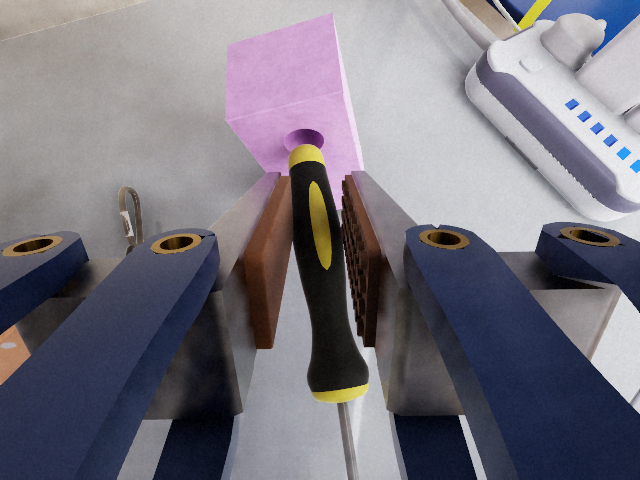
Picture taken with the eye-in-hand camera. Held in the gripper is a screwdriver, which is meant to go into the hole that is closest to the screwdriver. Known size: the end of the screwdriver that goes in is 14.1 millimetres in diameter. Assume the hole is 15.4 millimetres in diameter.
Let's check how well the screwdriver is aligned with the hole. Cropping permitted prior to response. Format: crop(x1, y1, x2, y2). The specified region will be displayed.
crop(240, 90, 420, 270)
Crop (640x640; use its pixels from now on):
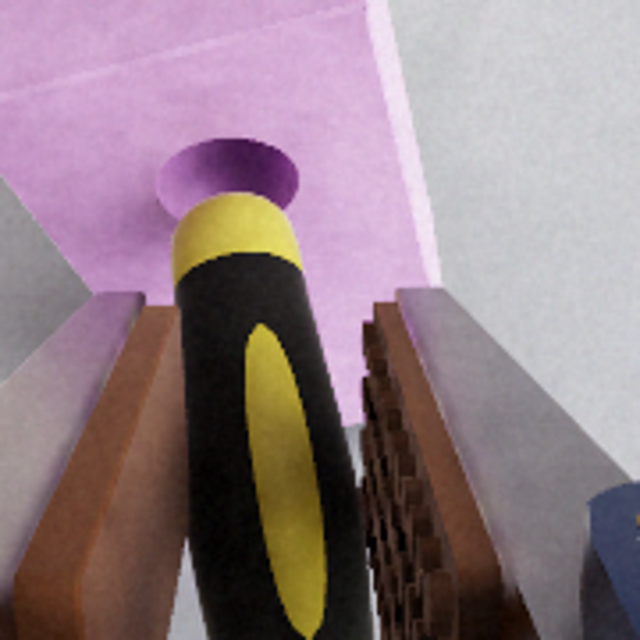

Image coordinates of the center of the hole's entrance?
[228, 186]

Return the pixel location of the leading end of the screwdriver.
[228, 216]

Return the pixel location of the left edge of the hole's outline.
[156, 191]

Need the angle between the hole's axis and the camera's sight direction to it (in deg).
53

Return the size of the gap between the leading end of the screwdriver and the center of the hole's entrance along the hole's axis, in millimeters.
4

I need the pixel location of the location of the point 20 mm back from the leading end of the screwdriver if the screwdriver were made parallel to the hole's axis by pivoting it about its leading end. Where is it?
[241, 385]

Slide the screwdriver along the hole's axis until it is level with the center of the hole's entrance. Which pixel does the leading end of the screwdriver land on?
[226, 185]

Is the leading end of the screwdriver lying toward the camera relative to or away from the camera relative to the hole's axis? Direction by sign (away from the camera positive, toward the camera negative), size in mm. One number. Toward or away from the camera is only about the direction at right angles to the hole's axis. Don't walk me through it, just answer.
0

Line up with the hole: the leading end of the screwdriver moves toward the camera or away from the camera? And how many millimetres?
0 mm

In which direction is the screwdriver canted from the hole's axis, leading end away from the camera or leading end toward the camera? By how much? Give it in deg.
1 deg away

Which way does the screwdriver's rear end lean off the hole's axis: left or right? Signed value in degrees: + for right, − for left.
3
